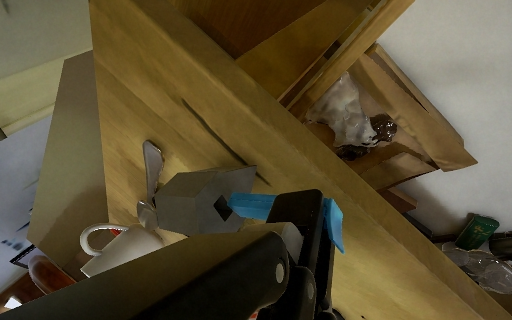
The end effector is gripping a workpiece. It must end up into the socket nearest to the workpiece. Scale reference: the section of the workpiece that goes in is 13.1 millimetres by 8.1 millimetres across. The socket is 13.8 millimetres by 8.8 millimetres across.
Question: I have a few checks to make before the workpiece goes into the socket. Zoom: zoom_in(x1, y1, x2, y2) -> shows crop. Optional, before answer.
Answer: zoom_in(200, 150, 300, 250)
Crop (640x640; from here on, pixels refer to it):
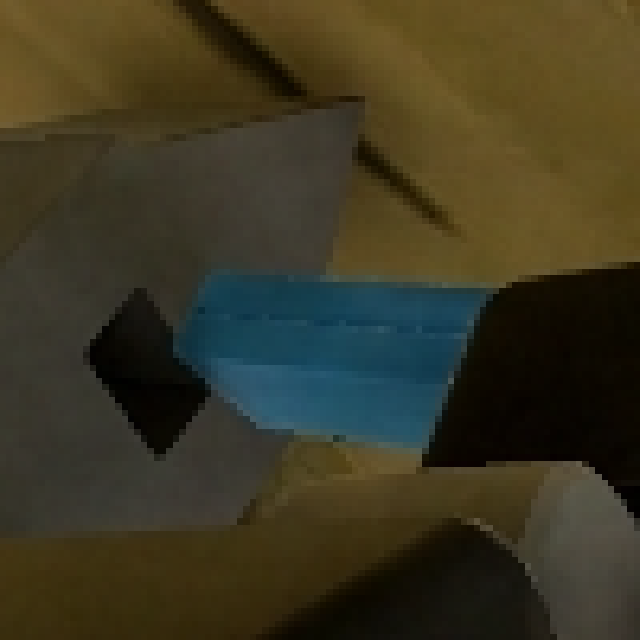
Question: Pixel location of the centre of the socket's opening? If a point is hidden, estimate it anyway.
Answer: (149, 373)
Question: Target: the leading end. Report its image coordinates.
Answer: (233, 349)
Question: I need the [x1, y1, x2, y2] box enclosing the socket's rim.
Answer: [81, 282, 212, 463]
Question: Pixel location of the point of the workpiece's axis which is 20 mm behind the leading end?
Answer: (415, 368)
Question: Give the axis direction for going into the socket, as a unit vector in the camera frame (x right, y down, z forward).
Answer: [-0.76, 0.05, 0.65]
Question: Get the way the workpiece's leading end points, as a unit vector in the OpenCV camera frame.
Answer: [-0.76, 0.04, 0.65]
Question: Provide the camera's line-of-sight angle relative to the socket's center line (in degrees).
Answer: 42°
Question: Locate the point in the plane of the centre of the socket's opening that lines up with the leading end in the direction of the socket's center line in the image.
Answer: (152, 342)
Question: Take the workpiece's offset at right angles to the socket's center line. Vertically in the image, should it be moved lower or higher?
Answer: Lower
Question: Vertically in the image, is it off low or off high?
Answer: High
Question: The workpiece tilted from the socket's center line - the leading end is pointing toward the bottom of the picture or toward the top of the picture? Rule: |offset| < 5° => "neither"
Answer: neither
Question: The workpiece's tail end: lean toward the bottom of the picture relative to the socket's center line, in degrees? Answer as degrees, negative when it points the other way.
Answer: +1
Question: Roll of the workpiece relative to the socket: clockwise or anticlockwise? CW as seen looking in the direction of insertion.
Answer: anticlockwise
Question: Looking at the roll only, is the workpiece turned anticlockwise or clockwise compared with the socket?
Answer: anticlockwise
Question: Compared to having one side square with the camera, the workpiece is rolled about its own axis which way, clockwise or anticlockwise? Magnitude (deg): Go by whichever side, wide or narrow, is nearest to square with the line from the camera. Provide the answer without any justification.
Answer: clockwise, 27°
